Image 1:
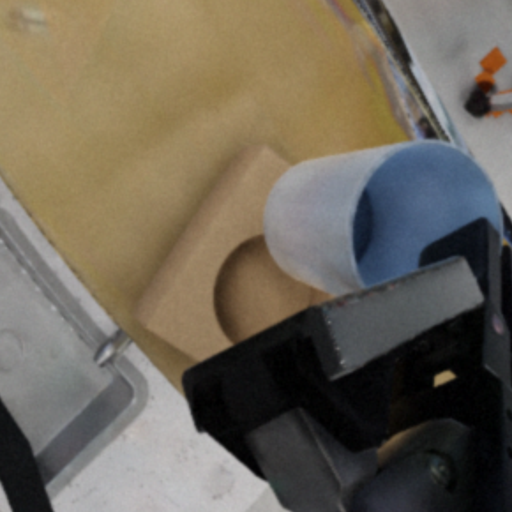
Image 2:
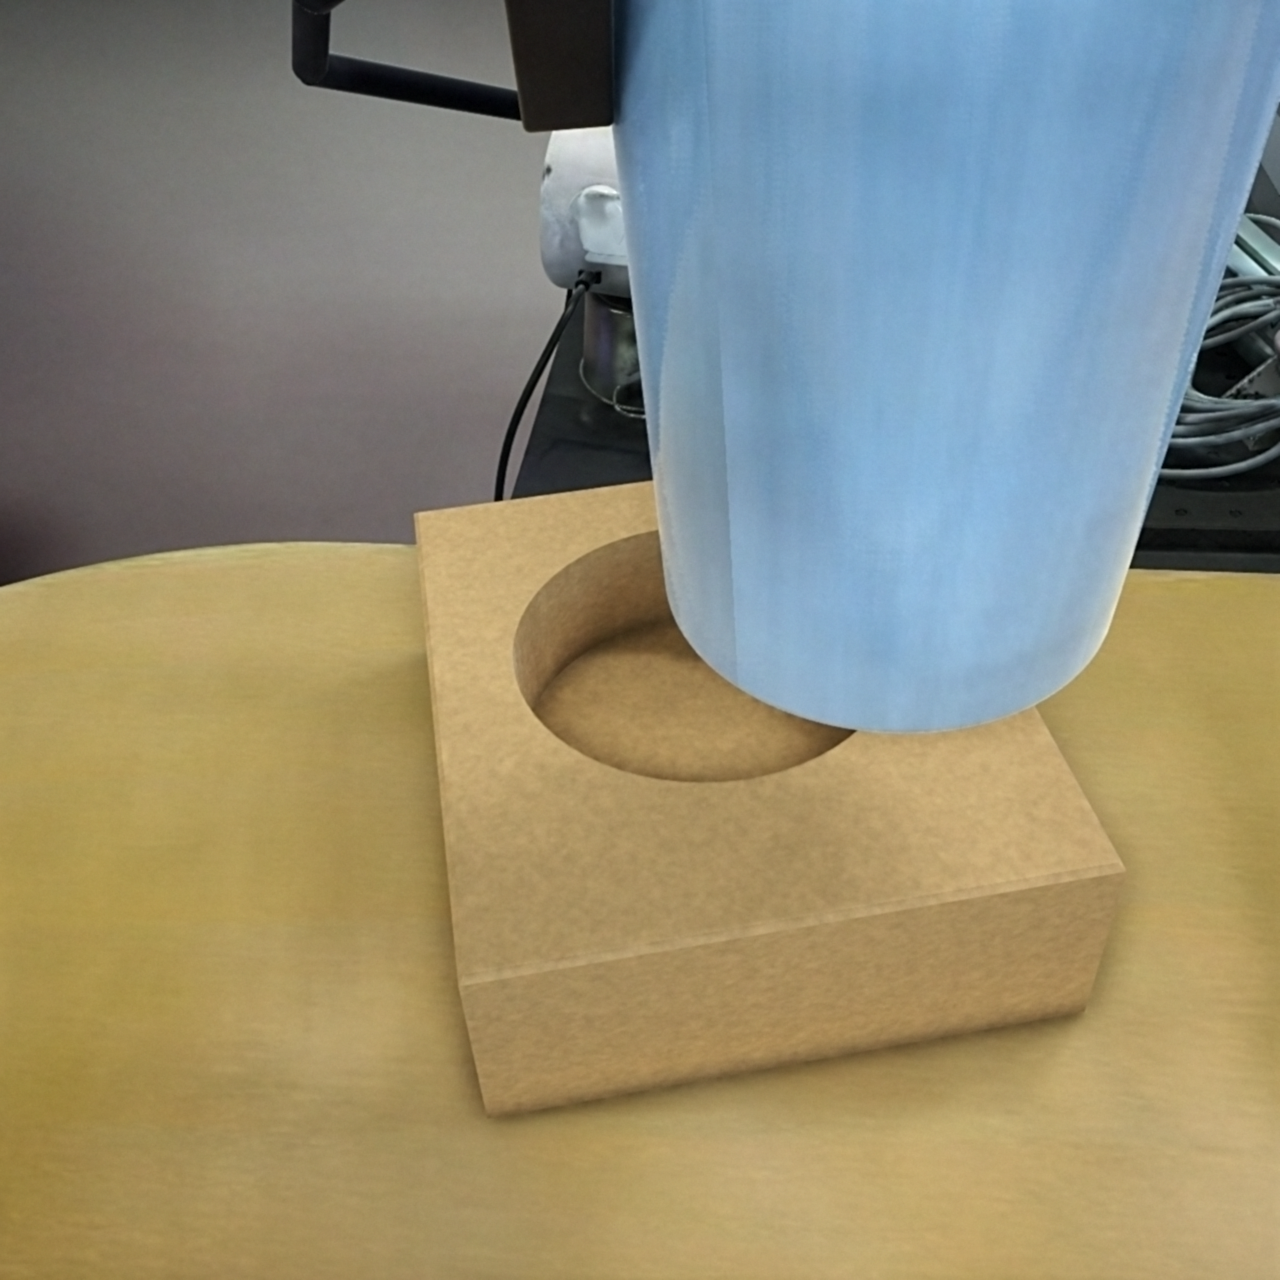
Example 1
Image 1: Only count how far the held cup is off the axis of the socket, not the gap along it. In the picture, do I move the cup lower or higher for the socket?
Move it lower in the picture.
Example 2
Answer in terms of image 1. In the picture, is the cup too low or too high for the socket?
It's too high in the picture.
